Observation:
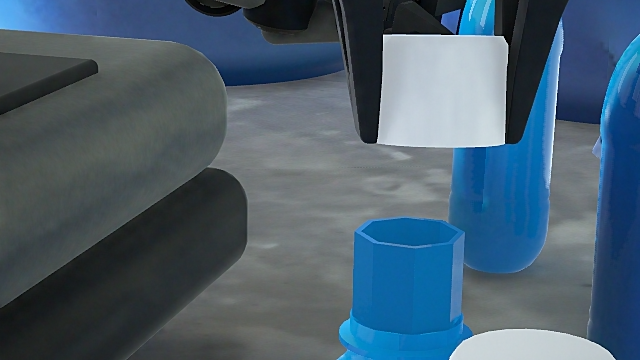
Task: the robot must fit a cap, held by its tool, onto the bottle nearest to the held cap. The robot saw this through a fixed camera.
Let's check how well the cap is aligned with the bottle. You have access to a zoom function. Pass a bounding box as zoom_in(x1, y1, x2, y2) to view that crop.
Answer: zoom_in(290, 0, 630, 340)
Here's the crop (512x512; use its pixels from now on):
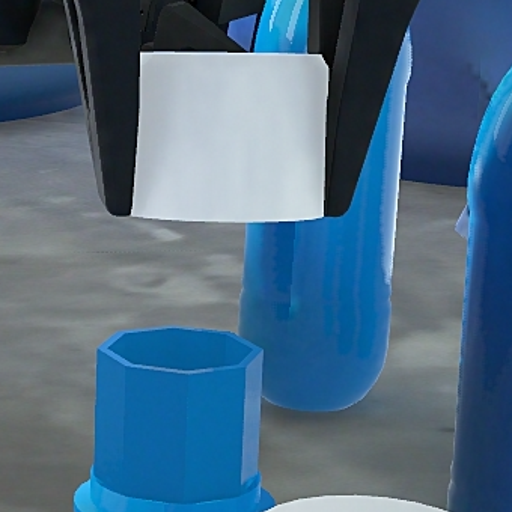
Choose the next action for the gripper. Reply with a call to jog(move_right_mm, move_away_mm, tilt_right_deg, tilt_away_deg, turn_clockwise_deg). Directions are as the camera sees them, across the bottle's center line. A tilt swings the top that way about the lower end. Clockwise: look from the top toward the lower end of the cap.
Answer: jog(-5.7, -0.3, 1, -9, 0)
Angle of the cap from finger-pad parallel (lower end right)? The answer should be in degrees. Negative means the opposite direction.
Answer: 0
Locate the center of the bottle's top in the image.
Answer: [180, 348]
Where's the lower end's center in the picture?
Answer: [222, 213]
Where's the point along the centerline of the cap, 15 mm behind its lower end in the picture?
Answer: [224, 113]
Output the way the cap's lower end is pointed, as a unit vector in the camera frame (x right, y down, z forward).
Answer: [-0.01, 0.99, 0.11]
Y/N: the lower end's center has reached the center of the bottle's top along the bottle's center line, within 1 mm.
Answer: no
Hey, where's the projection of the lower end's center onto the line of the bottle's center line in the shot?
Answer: [185, 212]
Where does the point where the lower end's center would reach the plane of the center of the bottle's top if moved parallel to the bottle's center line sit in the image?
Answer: [217, 349]
